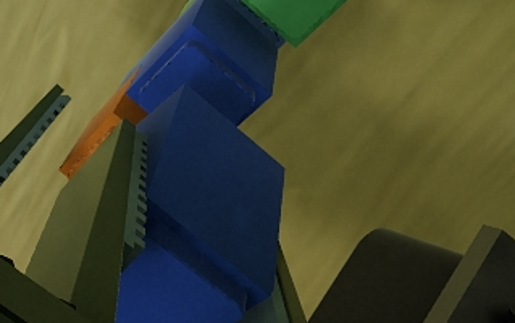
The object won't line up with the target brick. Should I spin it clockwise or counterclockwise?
Spin it 2° counterclockwise.
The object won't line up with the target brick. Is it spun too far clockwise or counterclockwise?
It's spun 2° too far clockwise.
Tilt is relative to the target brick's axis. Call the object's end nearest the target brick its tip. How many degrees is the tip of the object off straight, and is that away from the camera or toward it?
8°, toward the camera
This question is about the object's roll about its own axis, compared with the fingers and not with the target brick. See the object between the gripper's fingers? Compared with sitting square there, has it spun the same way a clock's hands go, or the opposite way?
It has spun the same way as a clock's hands, by 2°.
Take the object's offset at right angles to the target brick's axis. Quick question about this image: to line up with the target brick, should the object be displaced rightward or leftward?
It should be displaced leftward.
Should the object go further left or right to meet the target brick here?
left
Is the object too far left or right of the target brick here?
right
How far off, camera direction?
3.8 mm too close to the camera.
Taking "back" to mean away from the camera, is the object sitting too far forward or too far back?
too far forward
